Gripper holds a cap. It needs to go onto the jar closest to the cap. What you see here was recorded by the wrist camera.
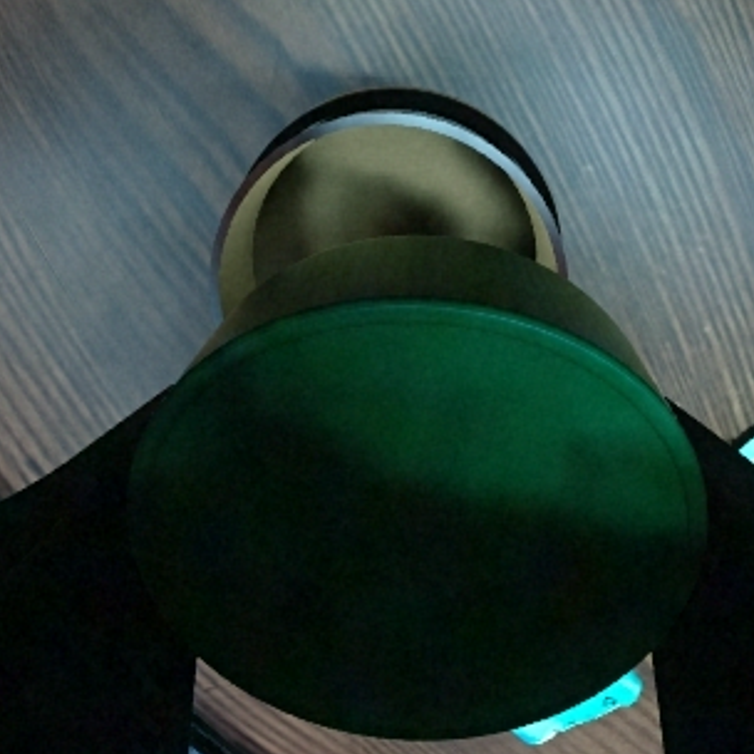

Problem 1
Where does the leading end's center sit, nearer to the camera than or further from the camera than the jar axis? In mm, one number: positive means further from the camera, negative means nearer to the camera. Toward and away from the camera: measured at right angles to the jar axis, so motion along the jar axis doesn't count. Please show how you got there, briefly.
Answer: Leading end at (419, 471), jar at (386, 299)
Gap along the axis ≈ 21.9 mm
Pushed straight on, it lands at (420, 401)
Its miss has a component of 99.0 px further from the camera
Scale that way ≈ 5.59 px/mm
Offset = 99.0 / 5.59 = 17.7 mm
Answer: 17.7
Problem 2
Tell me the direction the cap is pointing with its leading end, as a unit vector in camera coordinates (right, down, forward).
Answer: [-0.01, -0.23, 0.97]
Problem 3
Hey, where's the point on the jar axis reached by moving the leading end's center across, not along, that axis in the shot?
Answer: (376, 352)
